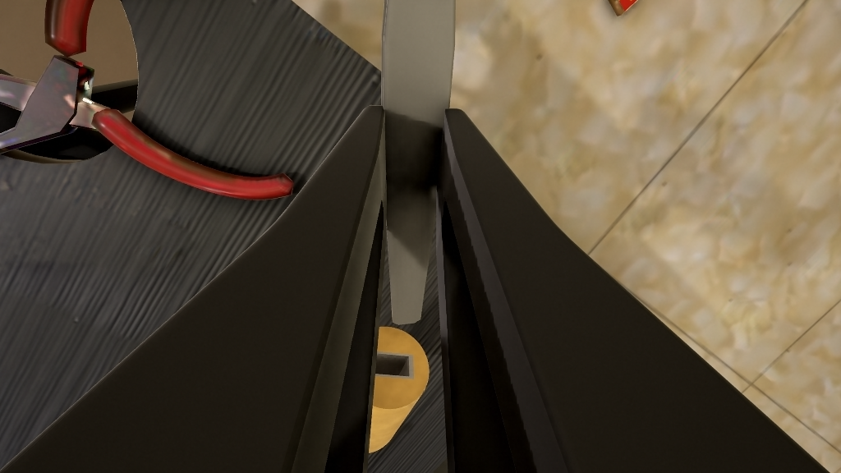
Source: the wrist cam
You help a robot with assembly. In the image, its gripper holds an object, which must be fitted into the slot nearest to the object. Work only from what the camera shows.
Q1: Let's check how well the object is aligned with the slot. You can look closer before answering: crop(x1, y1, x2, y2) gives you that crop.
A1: crop(320, 230, 490, 400)
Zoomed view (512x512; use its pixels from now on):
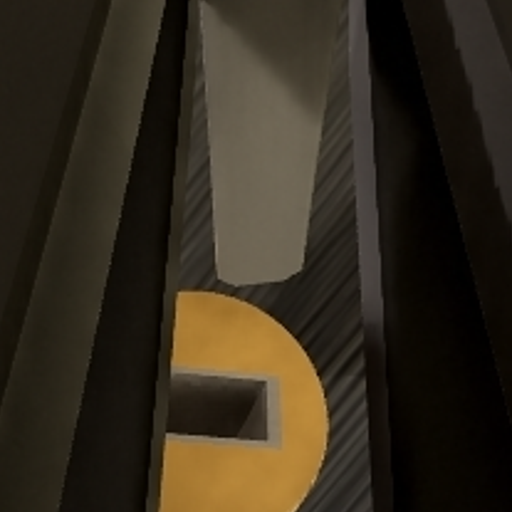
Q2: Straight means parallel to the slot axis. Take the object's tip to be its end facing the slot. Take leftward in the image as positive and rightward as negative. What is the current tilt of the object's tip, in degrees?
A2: -12°
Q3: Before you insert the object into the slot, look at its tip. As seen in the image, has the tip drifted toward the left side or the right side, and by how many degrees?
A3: The right side, 12 degrees
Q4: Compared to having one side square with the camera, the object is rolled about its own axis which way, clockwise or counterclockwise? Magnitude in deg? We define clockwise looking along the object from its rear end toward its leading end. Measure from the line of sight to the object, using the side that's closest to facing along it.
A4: counterclockwise, 10 degrees
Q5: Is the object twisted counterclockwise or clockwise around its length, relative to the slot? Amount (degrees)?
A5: counterclockwise, 7 degrees
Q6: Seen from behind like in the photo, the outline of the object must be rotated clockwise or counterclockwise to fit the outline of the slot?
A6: clockwise
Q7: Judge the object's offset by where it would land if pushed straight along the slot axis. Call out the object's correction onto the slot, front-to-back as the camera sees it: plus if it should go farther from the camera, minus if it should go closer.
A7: -1.7 mm
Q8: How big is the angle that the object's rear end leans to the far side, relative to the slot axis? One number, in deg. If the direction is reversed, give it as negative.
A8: -5
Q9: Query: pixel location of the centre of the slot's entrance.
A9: [203, 405]
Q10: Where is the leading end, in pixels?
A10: [258, 274]
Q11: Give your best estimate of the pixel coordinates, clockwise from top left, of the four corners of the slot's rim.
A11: [140, 369], [266, 380], [268, 441], [136, 430]
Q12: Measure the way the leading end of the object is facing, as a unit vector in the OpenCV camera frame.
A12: [-0.05, 0.72, 0.69]
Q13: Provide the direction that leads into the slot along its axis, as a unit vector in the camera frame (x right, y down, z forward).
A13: [-0.27, 0.70, 0.66]
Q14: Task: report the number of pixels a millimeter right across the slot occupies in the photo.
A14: 9.3
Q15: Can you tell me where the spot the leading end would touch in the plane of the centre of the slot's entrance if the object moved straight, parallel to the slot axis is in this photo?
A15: [205, 390]
